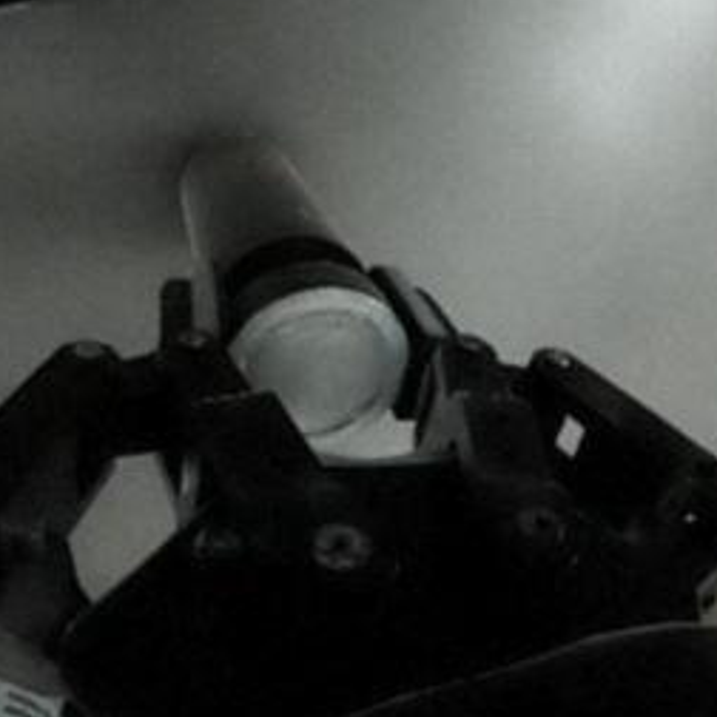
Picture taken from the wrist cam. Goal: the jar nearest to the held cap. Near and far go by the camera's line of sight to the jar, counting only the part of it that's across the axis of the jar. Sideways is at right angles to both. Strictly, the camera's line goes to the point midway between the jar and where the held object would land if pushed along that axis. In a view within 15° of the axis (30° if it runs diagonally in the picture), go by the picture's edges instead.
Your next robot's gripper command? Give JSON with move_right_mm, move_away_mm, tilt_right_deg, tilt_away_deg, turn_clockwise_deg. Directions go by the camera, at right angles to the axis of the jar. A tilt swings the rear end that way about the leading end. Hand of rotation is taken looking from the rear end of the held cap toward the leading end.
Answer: {"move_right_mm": 0.4, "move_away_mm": 0.2, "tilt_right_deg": 1, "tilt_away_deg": 1, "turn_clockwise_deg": 0}
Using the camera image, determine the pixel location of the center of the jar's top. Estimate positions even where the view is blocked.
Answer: (292, 313)
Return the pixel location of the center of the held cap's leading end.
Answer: (304, 344)
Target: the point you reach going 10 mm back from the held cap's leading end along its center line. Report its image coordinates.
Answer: (313, 369)
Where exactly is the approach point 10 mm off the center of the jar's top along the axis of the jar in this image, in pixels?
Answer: (302, 334)
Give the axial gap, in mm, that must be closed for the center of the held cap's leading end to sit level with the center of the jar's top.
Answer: 14.1 mm
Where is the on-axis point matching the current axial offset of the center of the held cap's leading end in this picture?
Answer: (306, 344)
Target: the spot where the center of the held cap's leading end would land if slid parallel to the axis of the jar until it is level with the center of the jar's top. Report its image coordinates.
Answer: (290, 312)
